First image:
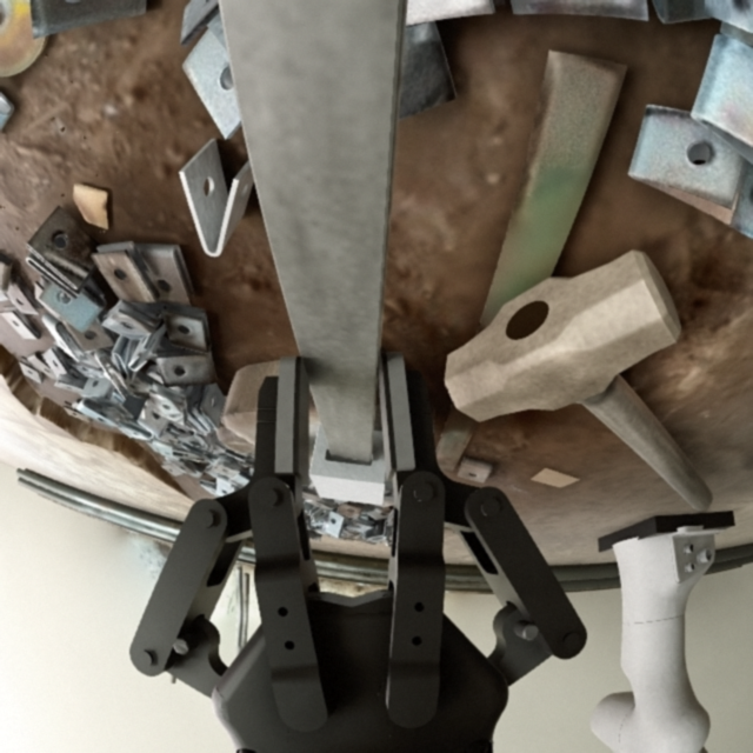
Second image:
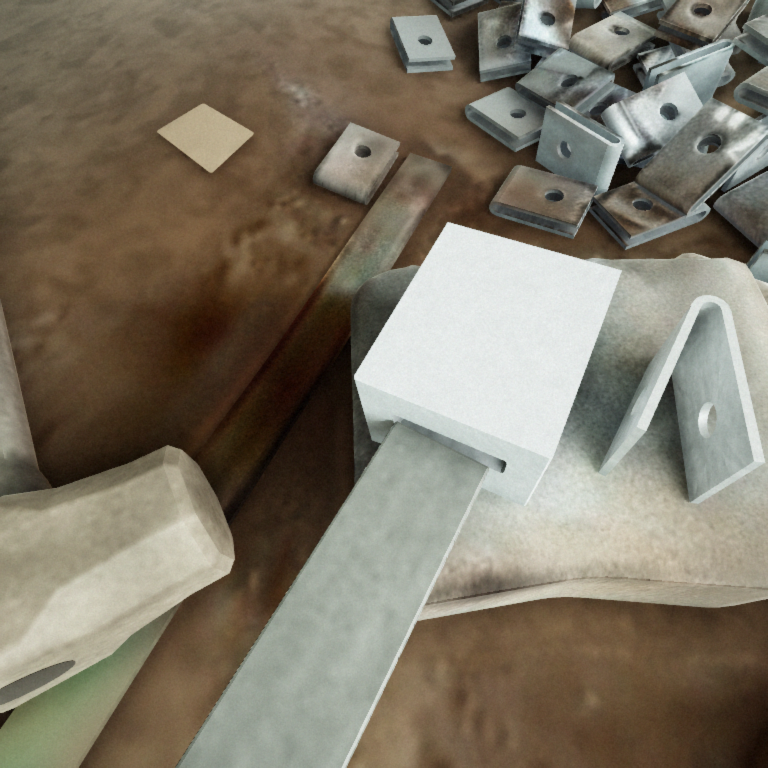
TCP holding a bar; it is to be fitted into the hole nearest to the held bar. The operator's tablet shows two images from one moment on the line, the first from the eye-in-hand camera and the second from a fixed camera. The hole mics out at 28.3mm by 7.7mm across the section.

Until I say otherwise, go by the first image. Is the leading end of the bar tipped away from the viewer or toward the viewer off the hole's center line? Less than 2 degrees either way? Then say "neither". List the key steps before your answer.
If it were straight, the bar would be seen about 21° from end-on
It's seen about 14° from end-on
Its tail end leans 21 - 14 = 7° toward the viewer, so its leading end points away from the viewer
=> Away
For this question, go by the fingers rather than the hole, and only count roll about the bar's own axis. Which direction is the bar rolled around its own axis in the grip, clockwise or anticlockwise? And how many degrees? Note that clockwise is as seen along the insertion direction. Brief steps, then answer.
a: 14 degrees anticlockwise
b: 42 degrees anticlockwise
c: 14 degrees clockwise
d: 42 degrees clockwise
Across its leading end, its midline runs from (331, 451) to (371, 459)
Square in the fingers, that would run from (330, 456) to (371, 454)
So it's rolled about 14° clockwise
=> c
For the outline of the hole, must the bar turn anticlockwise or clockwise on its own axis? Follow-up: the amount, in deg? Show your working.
Across its leading end, its midline runs from (331, 451) to (371, 459)
Matched to the hole, that would run from (330, 452) to (371, 457)
So it's rolled about 4° clockwise
=> Anticlockwise, 4 degrees
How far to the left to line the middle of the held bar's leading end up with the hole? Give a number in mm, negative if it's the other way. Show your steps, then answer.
Leading end at (351, 455), hole at (348, 457)
Gap along the axis ≈ 0.7 mm
Pushed straight in, it lands at (351, 455)
Its miss has a component of 2.6 px to the right
Scale that way ≈ 1.67 px/mm
Offset = 2.6 / 1.67 = 1.6 mm
=> 1.6
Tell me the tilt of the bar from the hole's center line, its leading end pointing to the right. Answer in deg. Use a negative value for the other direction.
0
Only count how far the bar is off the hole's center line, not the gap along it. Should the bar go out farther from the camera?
No
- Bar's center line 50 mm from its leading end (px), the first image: (347, 430)
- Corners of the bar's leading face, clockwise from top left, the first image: (331, 448), (371, 456), (370, 462), (330, 454)
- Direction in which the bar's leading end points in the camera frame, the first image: [-0.03, 0.43, 0.90]
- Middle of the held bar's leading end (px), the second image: (441, 446)
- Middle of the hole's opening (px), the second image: (447, 443)
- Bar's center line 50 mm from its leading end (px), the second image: (324, 655)
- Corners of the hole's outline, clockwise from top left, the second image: (392, 413), (507, 462), (503, 474), (394, 427)
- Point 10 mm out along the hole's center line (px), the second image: (429, 480)
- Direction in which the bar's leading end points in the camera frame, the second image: [0.49, -0.72, 0.49]
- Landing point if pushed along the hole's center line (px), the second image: (442, 443)
